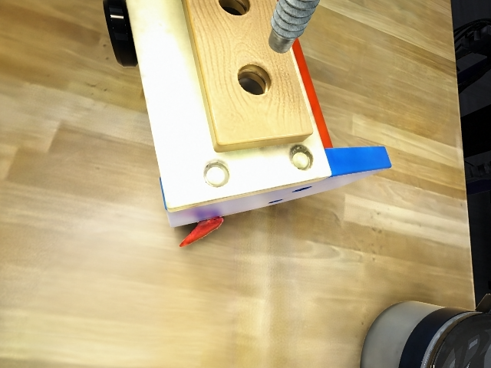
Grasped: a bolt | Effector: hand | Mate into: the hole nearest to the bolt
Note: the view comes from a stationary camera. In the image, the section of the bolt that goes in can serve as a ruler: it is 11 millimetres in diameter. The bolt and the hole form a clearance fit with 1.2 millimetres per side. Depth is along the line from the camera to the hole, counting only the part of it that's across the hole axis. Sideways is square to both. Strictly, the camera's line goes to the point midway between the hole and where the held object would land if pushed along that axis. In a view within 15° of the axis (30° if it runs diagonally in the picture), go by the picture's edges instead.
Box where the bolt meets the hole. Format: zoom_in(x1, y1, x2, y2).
zoom_in(190, 0, 330, 140)
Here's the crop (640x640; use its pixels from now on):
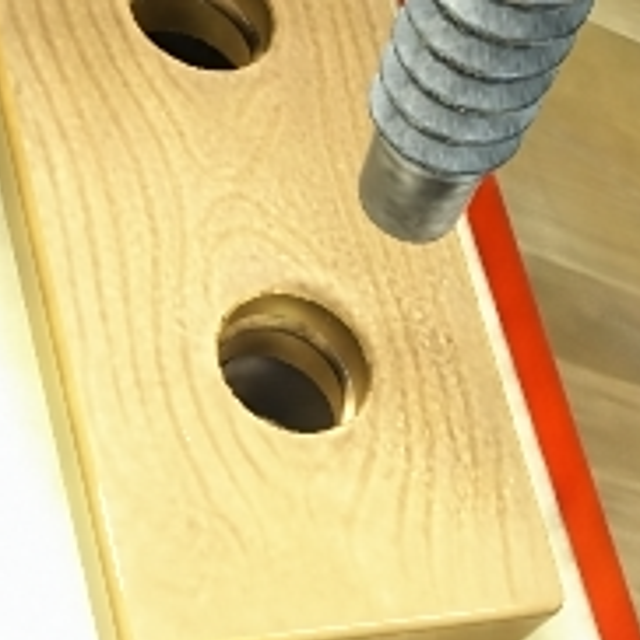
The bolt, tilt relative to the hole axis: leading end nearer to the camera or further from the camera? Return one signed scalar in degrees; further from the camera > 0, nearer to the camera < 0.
-2
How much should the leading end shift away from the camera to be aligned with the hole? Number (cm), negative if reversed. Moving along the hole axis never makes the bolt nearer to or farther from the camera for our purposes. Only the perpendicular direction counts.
-0.76
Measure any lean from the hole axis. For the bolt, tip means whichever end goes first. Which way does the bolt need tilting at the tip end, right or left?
Left
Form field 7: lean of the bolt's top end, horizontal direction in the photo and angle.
Left, 3°
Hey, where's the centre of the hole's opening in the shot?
[295, 360]
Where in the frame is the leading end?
[405, 204]
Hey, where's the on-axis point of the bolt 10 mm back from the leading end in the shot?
[456, 89]
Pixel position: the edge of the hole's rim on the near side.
[264, 420]
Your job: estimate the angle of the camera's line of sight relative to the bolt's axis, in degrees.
50°
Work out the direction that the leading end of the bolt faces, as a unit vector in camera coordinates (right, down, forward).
[-0.23, 0.28, 0.93]
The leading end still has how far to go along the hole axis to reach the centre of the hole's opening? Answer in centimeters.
1.24 cm
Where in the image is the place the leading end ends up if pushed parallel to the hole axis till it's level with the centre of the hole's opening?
[351, 310]
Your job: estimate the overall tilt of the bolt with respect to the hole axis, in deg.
4°
